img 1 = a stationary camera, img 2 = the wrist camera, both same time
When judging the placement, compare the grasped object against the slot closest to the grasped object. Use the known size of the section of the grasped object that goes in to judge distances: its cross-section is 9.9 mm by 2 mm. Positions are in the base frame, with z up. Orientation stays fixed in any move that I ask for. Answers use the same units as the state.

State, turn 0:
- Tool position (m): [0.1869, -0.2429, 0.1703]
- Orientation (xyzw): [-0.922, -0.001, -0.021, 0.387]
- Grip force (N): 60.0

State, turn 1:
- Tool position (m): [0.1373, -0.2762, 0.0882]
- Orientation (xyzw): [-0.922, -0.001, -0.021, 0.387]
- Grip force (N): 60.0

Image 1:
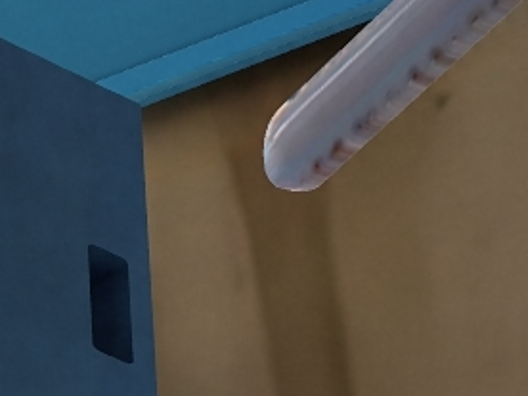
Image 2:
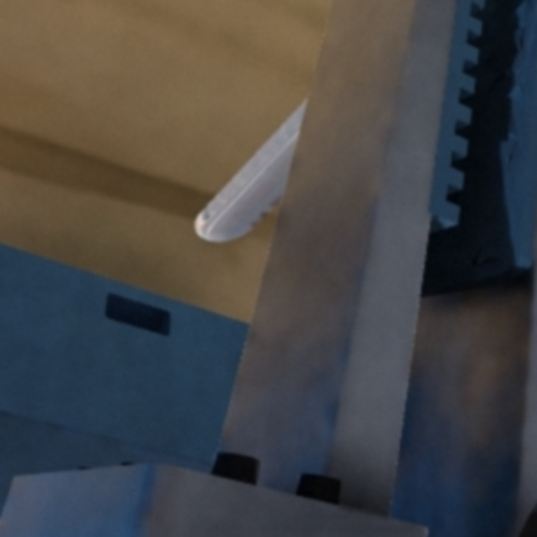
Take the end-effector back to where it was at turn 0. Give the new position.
[0.1869, -0.2429, 0.1703]
